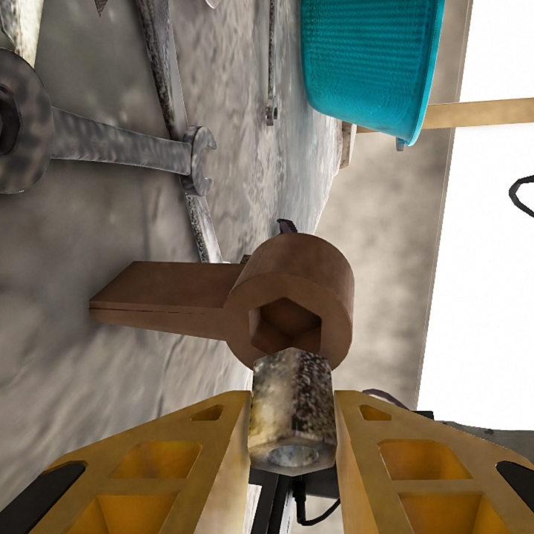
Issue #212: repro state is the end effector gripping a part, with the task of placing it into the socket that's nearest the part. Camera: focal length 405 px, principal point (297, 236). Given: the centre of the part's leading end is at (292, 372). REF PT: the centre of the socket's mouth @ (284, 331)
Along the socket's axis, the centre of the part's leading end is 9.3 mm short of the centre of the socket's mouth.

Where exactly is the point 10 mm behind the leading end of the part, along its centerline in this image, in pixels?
(292, 413)
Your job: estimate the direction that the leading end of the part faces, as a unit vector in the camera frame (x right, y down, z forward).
[-0.01, -0.63, 0.77]
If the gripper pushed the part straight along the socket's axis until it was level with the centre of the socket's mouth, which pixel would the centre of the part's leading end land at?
(298, 346)
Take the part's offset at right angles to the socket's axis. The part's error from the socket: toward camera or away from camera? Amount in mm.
Away from camera, 3 mm.
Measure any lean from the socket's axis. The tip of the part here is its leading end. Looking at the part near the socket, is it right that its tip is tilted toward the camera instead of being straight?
Yes
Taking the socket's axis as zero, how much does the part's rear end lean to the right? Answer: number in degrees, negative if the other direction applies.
12
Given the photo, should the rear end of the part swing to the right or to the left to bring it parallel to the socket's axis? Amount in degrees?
12° left
